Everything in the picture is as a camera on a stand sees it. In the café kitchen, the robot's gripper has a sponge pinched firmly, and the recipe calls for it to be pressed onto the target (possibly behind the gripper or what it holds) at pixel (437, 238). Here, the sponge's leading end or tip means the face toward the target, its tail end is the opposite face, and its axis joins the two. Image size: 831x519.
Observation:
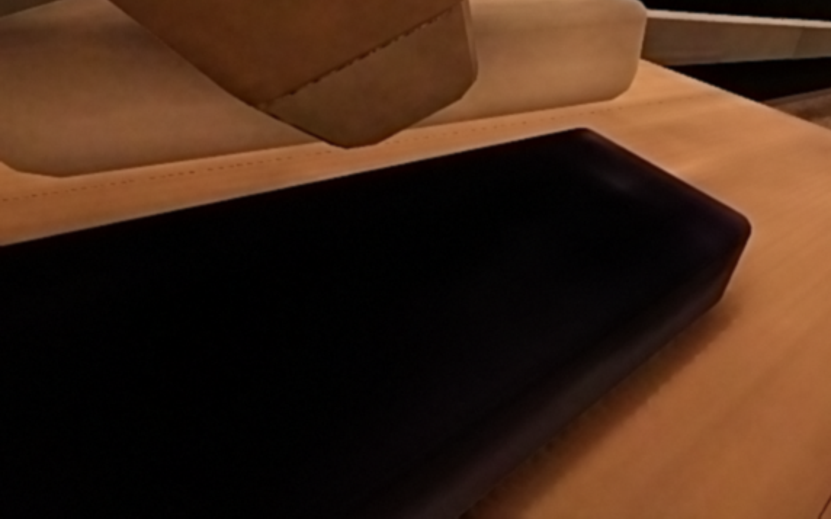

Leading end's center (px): (386, 84)
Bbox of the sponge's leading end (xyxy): [47, 37, 623, 188]
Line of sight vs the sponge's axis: 70.7 degrees
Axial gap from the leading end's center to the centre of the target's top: 15.7 mm
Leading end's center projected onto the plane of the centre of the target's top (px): (389, 146)
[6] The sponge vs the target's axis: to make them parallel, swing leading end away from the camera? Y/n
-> No
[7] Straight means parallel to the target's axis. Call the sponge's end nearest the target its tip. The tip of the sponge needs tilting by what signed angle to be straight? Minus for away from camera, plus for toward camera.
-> +1.7°
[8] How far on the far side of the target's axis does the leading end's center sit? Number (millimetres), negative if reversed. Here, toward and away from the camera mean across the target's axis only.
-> 36.9
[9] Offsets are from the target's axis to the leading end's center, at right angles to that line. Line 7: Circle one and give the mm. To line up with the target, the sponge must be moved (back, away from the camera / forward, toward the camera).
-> Forward, toward the camera, 36.9 mm
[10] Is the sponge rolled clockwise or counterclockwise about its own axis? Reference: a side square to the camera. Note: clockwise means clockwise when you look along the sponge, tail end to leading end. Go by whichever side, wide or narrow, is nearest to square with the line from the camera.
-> Clockwise
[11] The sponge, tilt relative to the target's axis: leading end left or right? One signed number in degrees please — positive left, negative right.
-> -8.3
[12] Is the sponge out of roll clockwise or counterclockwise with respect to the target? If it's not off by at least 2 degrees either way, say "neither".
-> Clockwise
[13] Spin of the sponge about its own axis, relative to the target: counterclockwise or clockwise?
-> Clockwise
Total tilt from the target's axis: 8.5 degrees
